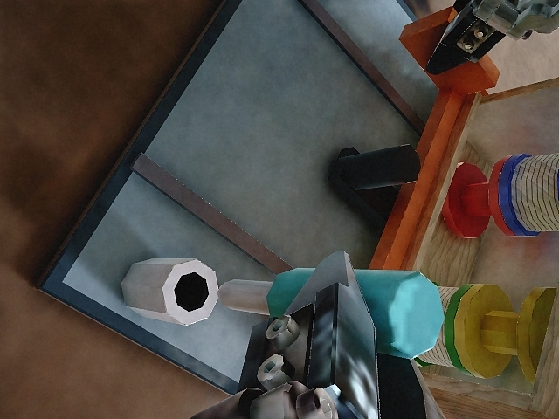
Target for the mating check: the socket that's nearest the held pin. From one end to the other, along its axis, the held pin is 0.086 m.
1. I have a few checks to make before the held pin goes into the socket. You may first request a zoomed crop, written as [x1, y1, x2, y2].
[150, 230, 310, 390]
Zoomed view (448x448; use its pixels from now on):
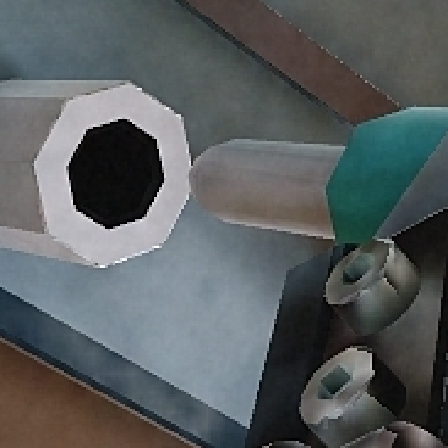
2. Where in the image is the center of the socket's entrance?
[116, 173]
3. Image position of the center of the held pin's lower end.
[206, 177]
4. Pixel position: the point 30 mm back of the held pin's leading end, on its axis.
[342, 192]
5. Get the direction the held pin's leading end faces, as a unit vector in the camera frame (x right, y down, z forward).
[-0.55, 0.07, 0.83]
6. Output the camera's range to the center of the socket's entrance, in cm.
20.1 cm
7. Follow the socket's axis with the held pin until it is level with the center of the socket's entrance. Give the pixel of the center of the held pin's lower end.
[143, 171]
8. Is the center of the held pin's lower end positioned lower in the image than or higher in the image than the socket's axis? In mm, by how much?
Higher, 0.6 mm
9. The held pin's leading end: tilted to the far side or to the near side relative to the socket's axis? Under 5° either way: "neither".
neither
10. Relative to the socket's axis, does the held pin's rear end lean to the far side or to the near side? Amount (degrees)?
Near side, 4°
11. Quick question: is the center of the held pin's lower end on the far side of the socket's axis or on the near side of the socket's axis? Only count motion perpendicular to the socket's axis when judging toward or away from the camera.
Far side
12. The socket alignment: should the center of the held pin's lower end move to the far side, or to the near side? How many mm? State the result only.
Near side, 3.8 mm
